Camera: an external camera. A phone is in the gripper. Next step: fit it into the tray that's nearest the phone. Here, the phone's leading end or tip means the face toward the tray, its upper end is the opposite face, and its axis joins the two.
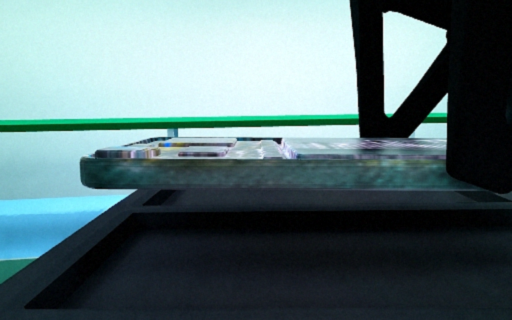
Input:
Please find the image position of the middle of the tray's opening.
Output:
(354,246)
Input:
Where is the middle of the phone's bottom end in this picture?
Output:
(373,168)
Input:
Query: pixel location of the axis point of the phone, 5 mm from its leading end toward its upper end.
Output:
(374,153)
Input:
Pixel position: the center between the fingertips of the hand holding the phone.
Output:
(411,163)
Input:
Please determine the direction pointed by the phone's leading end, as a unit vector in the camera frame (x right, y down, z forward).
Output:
[0.00, 0.99, 0.13]
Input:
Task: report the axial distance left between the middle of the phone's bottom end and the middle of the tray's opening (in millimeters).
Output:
27
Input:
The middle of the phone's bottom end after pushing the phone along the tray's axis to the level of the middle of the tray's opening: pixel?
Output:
(371,245)
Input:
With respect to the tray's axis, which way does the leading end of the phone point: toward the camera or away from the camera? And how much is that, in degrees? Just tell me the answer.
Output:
1 degree toward
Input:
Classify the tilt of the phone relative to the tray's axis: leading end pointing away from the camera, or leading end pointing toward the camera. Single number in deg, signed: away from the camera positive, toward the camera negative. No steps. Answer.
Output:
-1
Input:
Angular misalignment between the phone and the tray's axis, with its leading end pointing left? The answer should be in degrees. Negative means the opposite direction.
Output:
1
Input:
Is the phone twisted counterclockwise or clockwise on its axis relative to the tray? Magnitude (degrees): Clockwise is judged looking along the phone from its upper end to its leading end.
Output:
1 degree counterclockwise
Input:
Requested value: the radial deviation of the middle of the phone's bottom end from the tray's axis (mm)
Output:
6
